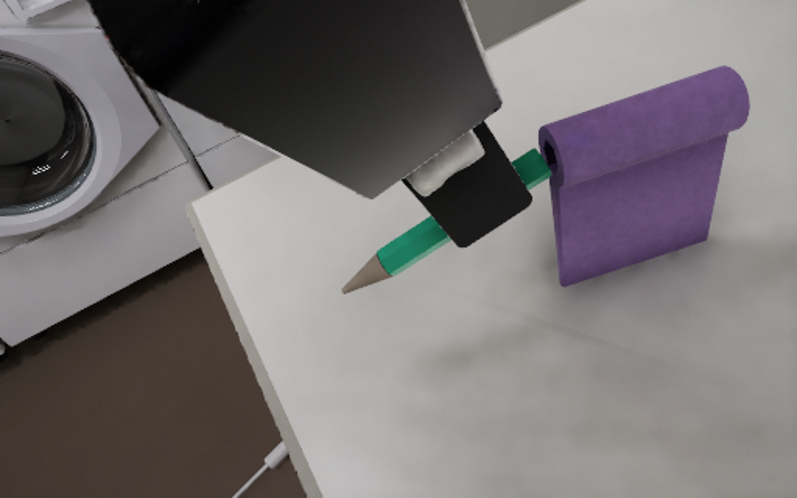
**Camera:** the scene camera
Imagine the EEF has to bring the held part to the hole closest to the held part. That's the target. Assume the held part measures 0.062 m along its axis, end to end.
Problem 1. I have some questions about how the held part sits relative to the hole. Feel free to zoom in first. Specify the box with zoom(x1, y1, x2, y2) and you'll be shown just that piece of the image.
zoom(460, 60, 620, 220)
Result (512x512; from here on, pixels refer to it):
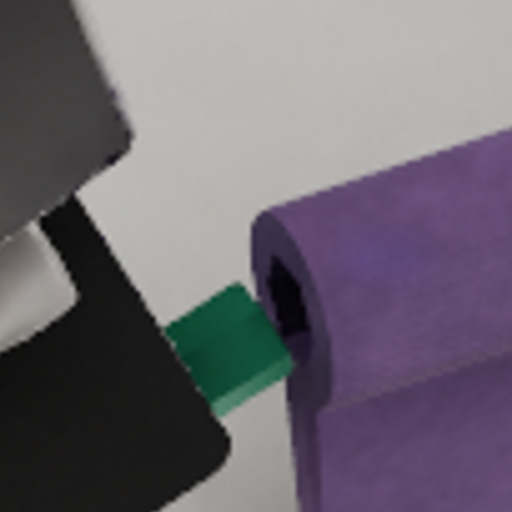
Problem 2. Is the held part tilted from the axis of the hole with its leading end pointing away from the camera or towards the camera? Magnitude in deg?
11° towards
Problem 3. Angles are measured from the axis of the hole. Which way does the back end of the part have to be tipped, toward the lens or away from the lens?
Toward the lens
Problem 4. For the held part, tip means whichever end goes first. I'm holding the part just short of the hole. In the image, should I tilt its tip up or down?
Down
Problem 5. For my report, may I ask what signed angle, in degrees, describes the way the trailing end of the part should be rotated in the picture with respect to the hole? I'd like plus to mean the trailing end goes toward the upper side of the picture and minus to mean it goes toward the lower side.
+15°
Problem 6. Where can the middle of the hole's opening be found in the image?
x=290, y=311
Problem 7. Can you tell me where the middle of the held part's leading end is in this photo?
x=268, y=324
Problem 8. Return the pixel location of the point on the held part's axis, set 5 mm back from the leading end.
x=211, y=361
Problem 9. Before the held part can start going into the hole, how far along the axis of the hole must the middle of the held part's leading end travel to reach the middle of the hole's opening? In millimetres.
1.8 mm
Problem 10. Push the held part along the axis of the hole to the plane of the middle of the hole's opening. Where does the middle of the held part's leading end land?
x=290, y=316
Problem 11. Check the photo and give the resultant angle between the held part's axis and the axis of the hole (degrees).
18
